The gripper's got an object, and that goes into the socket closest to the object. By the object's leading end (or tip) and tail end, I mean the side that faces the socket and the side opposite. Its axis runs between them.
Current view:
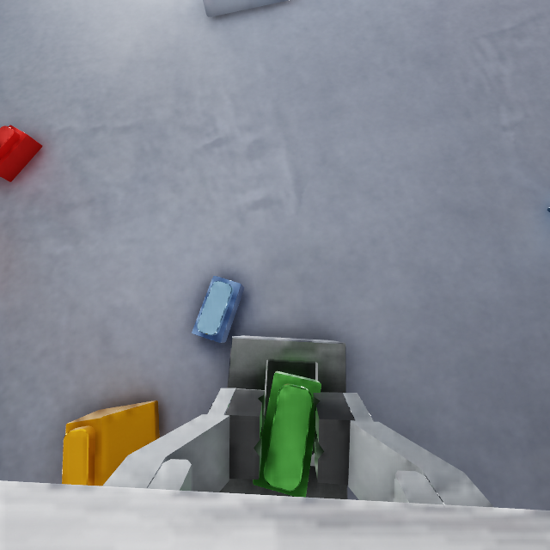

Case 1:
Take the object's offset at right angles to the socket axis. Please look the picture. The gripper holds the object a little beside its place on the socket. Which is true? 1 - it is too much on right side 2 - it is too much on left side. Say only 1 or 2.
2
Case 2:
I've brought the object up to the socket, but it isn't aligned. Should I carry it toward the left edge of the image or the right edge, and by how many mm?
The right edge, 0.9 mm
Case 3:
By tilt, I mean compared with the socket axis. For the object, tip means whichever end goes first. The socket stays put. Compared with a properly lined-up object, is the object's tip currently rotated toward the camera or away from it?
The tip is rotated 6° away from the camera.
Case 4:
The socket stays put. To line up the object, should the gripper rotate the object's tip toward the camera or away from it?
Rotate the tip 6° toward the camera.
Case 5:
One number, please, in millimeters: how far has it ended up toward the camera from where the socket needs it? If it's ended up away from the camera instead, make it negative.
-1.7 mm
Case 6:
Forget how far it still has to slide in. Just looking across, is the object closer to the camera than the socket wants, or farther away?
farther away
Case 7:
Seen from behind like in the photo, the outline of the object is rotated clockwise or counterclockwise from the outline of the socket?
clockwise
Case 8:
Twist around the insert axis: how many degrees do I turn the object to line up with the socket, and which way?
9°, counterclockwise
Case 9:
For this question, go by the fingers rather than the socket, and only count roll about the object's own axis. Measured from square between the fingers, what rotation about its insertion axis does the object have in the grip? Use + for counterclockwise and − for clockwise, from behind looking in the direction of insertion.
-10°
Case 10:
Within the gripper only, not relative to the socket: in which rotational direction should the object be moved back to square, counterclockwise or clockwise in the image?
Counterclockwise
